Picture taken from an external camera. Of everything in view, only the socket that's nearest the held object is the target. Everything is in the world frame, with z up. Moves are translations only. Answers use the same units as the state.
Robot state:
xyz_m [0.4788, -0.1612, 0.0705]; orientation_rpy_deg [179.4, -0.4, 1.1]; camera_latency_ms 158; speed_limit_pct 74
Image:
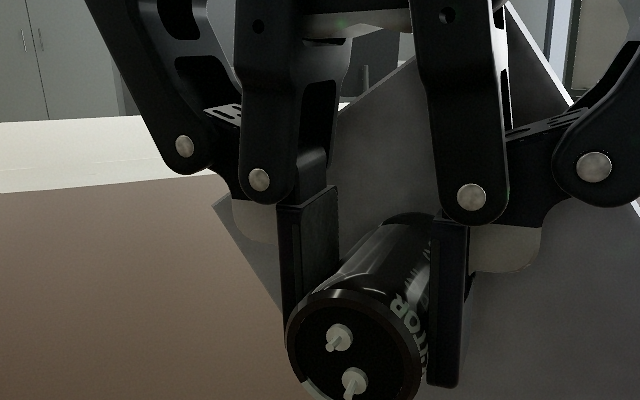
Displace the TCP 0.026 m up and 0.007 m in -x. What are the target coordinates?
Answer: [0.4718, -0.1612, 0.0965]
